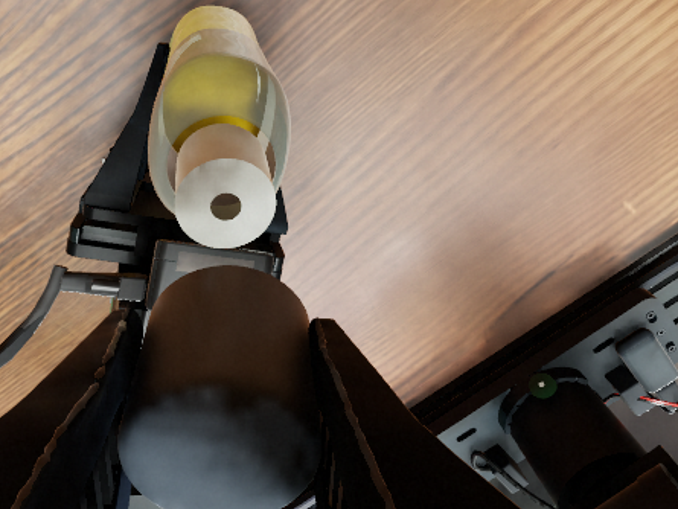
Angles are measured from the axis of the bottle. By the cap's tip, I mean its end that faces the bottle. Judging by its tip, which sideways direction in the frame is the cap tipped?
Right

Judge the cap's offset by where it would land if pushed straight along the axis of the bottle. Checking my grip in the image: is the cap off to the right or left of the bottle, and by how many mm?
Left, 2 mm

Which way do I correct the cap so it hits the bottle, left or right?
right

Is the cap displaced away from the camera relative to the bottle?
Yes
